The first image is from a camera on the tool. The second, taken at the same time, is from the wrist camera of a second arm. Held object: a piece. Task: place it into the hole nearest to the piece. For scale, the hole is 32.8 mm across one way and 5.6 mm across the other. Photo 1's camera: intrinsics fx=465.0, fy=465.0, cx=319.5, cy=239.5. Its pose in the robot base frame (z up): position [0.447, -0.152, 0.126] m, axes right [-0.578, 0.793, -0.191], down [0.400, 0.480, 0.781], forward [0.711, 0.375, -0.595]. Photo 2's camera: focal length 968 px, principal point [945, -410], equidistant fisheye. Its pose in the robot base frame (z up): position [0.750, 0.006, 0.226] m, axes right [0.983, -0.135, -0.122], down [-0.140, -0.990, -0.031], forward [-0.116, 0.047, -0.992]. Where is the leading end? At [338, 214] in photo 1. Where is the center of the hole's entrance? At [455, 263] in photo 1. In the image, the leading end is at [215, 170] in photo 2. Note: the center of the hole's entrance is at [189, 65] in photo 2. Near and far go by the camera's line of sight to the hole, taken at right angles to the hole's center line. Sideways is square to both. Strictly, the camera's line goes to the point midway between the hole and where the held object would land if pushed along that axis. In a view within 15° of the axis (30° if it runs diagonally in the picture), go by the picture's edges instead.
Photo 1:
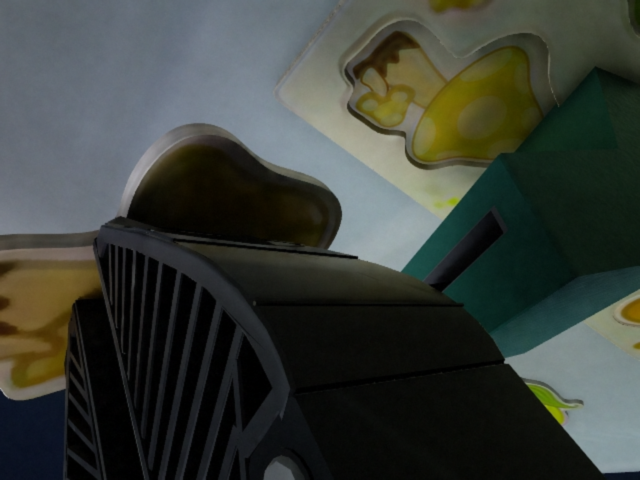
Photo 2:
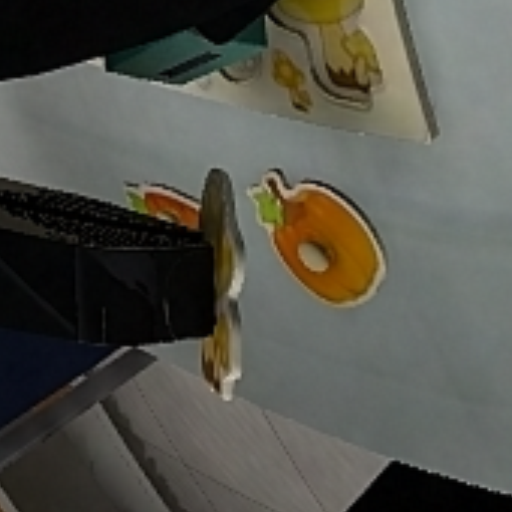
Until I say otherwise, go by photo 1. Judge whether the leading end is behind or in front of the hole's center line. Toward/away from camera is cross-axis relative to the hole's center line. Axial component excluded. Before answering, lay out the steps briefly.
Photo 1: leading end at [338, 214], hole at [455, 263]
Photo 2: leading end at [215, 170], hole at [189, 65]
Let g be the gap along the axis, d the offset away from photo 1's camera, and s the offset downward in photo 1
s ≈ -13.0 mm
In photo 1 it looks 20.2 mm out along the axis: 0.79 g + 0.61 d + 0.05 s = 20.2
In photo 2 it looks 30.6 mm out along the axis: 0.97 g - 0.13 d - 0.21 s = 30.6
Solving: g = 28.4 mm, d = -2.6 mm
=> In front
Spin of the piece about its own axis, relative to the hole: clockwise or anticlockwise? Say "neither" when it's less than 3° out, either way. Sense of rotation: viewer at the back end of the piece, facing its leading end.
Anticlockwise
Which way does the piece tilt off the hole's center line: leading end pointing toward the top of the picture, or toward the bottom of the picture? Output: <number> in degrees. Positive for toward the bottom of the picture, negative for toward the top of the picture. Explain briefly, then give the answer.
Leading end at [338, 214]
50 mm back along its center line: [67, 319]
If it were straight, that would be at [47, 239]
The difference has a component of 82.1 px toward the bottom of the picture
At about 6.42 px/mm, that's 82.1 / 6.42 = 12.8 mm
Its back end leans asin(12.8 / 50) = 15° that way, so its leading end points toward the top of the picture
=> -15
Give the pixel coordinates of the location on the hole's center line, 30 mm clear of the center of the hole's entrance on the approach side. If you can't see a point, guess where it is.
[333, 280]
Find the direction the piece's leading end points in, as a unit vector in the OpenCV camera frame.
[0.86, -0.35, 0.37]
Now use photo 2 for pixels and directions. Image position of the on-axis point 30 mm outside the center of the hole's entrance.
[200, 169]
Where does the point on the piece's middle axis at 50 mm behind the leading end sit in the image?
[221, 336]
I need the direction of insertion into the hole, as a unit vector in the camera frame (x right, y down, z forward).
[-0.35, -0.76, 0.55]
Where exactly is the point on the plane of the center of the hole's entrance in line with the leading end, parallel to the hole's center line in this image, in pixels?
[203, 76]
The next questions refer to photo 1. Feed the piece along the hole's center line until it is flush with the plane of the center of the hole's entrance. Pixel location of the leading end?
[456, 204]
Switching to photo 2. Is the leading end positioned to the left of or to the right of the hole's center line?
Right
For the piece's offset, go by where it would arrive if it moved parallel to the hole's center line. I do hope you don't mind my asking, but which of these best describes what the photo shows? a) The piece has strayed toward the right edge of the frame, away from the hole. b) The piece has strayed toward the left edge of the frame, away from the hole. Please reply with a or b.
a
